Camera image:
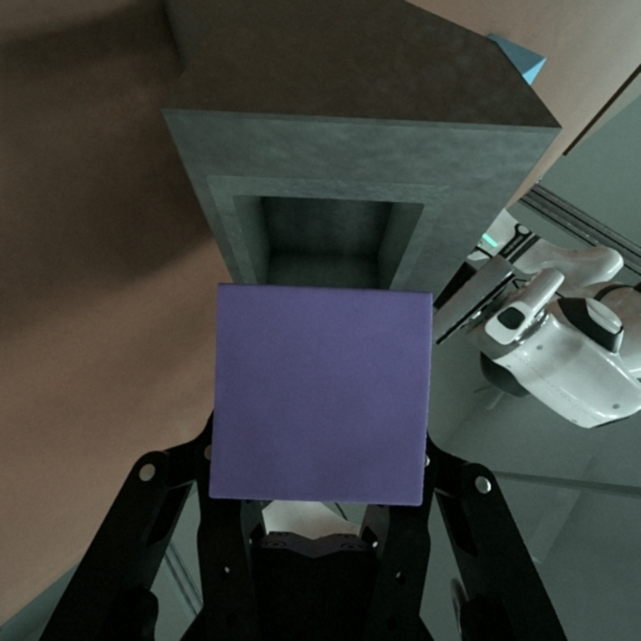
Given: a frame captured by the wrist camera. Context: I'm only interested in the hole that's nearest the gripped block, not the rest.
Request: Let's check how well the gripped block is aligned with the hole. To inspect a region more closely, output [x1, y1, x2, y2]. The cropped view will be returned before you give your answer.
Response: [160, 140, 530, 510]
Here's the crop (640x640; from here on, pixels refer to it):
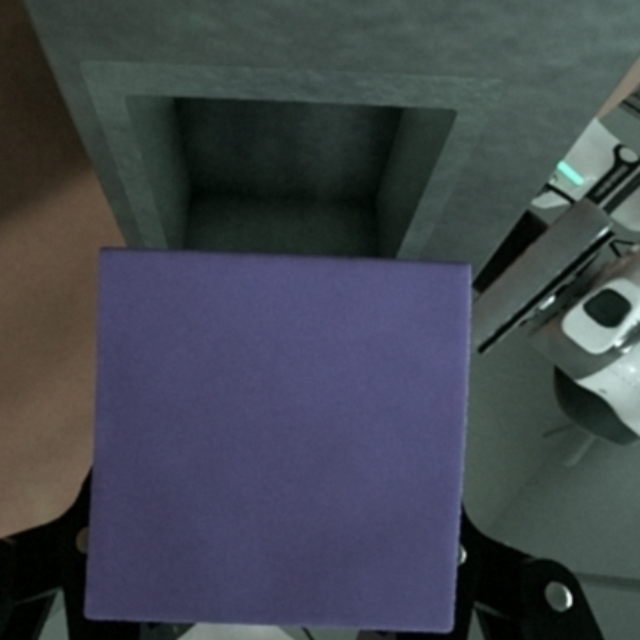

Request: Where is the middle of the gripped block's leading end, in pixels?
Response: [282, 272]

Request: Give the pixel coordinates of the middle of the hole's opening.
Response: [284, 215]

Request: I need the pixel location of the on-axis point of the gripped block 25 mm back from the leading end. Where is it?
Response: [277, 383]

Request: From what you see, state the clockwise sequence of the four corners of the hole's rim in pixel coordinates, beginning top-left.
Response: [121, 93], [460, 109], [382, 288], [177, 279]

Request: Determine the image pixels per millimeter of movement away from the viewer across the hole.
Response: 2.7

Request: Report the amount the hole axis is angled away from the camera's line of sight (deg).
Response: 49

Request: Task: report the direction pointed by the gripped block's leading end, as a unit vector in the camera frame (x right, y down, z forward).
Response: [0.04, -1.00, 0.01]

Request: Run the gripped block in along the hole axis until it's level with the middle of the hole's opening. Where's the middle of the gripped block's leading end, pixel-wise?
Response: [284, 214]

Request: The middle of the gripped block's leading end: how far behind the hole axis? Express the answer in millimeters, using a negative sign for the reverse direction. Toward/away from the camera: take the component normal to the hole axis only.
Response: 0

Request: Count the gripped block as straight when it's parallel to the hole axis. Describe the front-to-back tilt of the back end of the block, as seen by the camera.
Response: Leaning away from the camera

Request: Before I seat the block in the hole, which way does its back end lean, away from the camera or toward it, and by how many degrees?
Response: Away from the camera, by 28 degrees.

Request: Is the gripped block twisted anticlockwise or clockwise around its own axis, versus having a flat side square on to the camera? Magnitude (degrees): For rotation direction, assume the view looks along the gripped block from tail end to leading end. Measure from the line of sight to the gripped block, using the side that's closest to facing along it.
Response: 1° clockwise
